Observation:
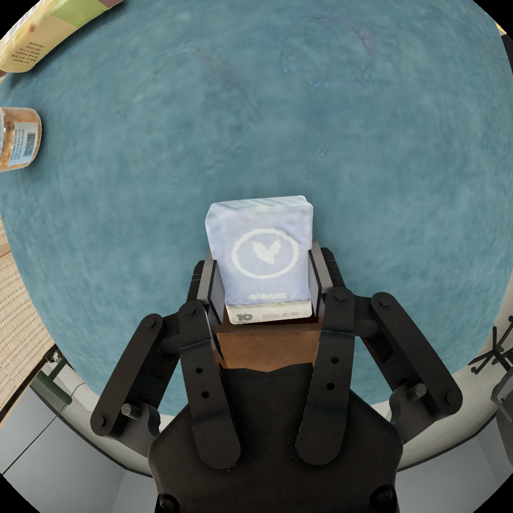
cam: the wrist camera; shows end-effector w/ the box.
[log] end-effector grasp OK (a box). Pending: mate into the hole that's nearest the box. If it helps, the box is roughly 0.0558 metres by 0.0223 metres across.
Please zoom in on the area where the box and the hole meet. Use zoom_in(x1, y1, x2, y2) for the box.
zoom_in(190, 160, 410, 380)
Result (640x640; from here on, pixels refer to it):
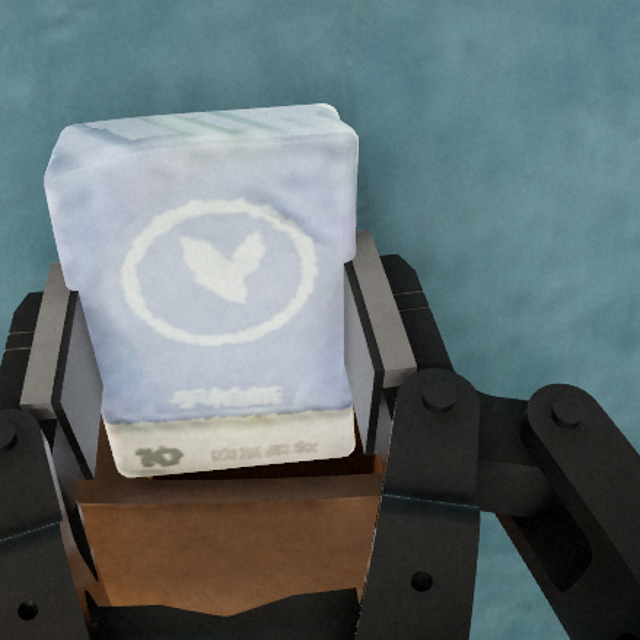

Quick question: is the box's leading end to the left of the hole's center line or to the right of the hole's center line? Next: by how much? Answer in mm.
7.6 mm left

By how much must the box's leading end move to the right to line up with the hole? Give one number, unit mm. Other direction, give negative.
7.6

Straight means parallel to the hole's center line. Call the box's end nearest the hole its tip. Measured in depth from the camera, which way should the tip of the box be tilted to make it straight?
Toward the camera

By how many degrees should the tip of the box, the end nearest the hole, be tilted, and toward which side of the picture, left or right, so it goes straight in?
3° to the left

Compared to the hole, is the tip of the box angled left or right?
Right.

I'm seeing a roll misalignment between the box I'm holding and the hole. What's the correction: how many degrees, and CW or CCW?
2° CW

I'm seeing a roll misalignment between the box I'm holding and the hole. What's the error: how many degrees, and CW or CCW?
2° CCW

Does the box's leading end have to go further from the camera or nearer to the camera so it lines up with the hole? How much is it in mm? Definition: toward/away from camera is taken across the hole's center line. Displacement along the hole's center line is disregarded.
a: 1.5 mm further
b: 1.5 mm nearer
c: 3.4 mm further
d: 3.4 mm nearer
c

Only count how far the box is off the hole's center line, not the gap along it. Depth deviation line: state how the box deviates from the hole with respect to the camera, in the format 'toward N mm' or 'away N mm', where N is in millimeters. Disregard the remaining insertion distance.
toward 3.4 mm
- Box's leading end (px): (231, 440)
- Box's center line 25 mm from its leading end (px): (222, 356)
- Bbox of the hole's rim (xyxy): [143, 408, 393, 480]
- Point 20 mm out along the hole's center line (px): (263, 372)
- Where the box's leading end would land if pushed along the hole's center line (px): (232, 453)
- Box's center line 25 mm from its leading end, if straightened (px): (227, 346)
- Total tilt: 9 deg
